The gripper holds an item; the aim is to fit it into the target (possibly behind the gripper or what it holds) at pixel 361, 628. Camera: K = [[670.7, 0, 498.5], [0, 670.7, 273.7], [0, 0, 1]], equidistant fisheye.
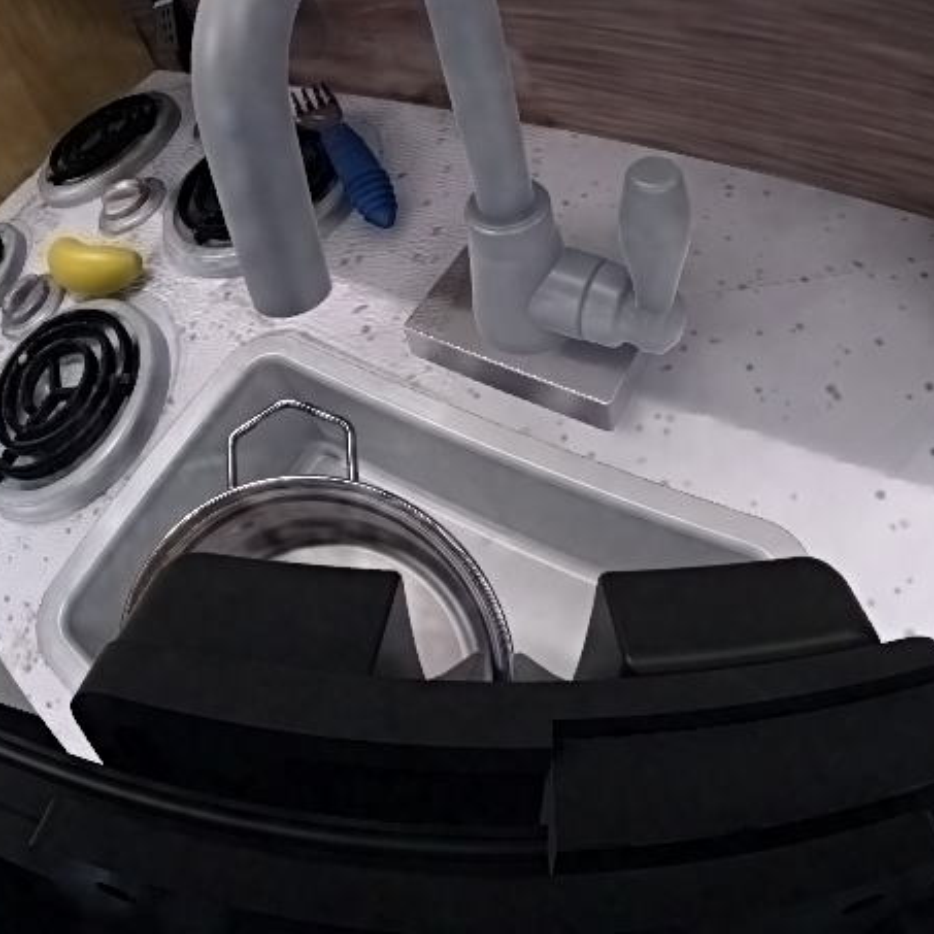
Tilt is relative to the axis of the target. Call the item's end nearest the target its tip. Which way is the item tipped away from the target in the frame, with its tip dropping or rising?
rising
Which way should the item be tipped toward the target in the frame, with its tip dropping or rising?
dropping
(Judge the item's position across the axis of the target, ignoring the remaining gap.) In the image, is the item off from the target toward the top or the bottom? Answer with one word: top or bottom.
bottom
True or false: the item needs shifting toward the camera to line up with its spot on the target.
False
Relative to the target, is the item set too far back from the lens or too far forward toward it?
Too far forward toward the lens, 15.7 mm.
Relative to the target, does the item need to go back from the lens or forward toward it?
Back from the lens, 15.7 mm.
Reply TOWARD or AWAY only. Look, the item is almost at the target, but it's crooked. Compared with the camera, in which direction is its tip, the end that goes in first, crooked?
AWAY
